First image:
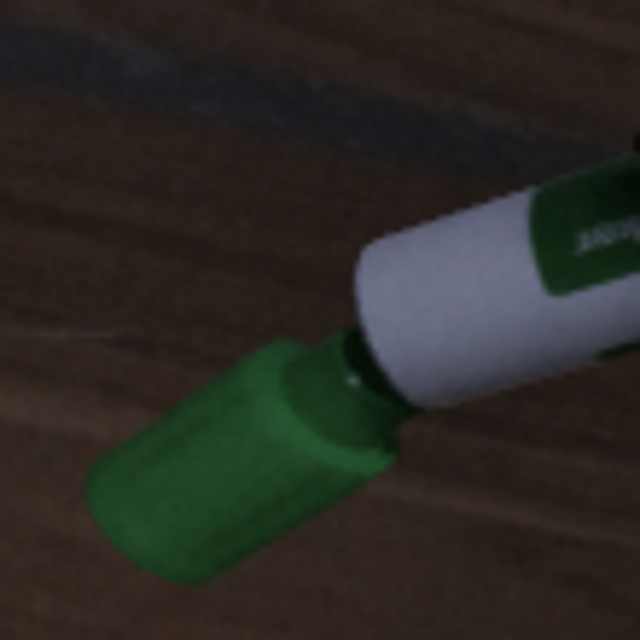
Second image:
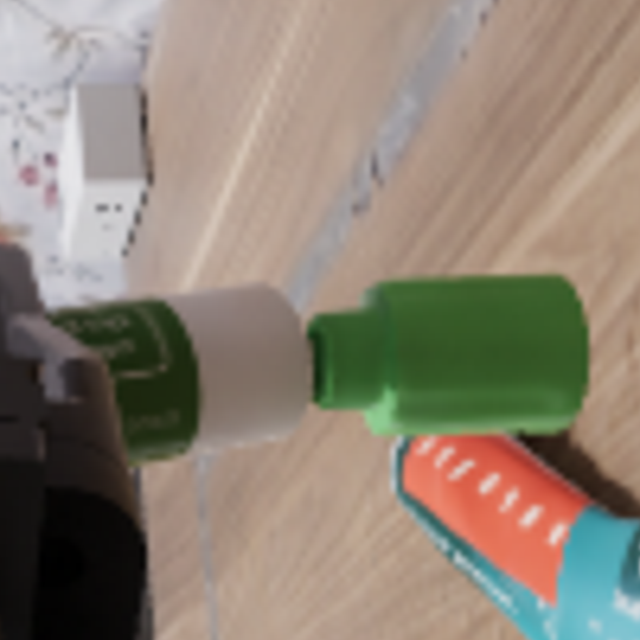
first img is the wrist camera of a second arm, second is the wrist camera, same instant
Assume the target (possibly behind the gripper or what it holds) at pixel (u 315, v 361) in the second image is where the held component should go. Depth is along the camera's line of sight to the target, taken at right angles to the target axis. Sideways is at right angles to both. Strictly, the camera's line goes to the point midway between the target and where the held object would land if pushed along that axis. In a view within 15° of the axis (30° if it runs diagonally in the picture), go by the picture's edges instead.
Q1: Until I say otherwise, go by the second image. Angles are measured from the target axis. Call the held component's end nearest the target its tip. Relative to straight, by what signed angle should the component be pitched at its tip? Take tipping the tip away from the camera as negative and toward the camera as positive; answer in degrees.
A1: +20°
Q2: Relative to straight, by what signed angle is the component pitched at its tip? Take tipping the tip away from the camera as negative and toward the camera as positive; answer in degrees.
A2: -20°
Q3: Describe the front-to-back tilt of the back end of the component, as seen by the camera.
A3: Leaning toward the camera
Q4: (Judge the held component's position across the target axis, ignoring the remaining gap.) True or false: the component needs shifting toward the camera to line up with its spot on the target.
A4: True
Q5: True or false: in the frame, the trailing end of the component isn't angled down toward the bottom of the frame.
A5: False
